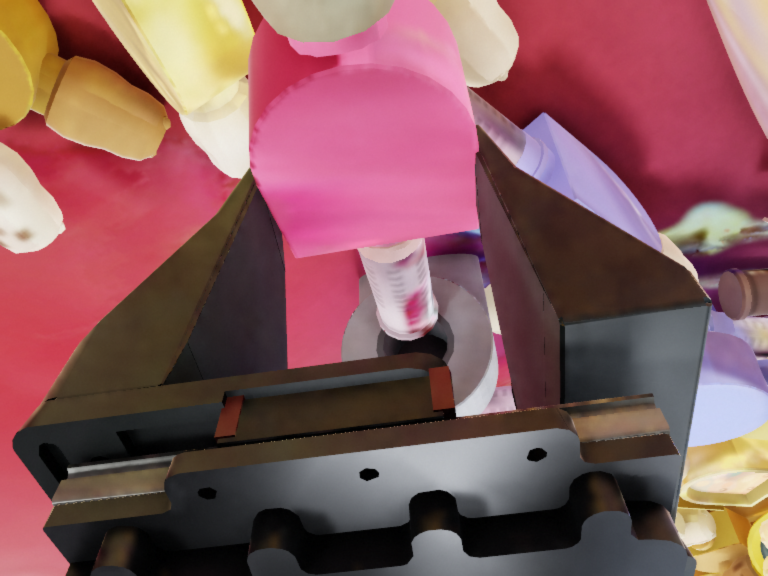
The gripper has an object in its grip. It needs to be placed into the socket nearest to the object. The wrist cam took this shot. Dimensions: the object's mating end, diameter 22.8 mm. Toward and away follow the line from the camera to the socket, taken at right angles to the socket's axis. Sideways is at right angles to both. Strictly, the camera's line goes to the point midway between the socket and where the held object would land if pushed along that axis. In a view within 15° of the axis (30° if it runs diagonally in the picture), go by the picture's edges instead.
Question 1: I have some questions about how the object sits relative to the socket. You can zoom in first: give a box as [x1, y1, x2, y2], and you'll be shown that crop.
[260, 190, 510, 440]
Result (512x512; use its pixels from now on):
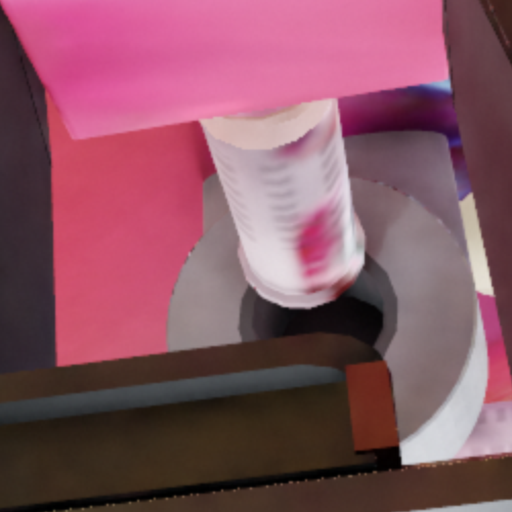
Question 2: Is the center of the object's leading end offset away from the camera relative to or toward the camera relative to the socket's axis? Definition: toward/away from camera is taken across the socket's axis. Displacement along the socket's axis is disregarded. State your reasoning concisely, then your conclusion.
Leading end at [302, 251], socket at [317, 314]
Gap along the axis ≈ 2.1 mm
Pushed straight in, it lands at [305, 256]
Its miss has a component of 57.8 px away from the camera
Scale that way ≈ 4.99 px/mm
Offset = 57.8 / 4.99 = 11.6 mm
Final answer: away
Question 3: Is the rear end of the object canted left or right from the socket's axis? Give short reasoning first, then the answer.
Leading end at [302, 251]
50 mm back along its center line: [269, 115]
If it were straight, that would be at [239, 122]
The difference has a component of 29.6 px right
At about 6.68 px/mm, that's 29.6 / 6.68 = 4.4 mm
Its rear end leans asin(4.4 / 50) = 5° that way, so its leading end points left
Final answer: right
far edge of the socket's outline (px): [290, 260]
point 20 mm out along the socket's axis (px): [295, 273]
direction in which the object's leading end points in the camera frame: [0.13, 0.44, 0.89]
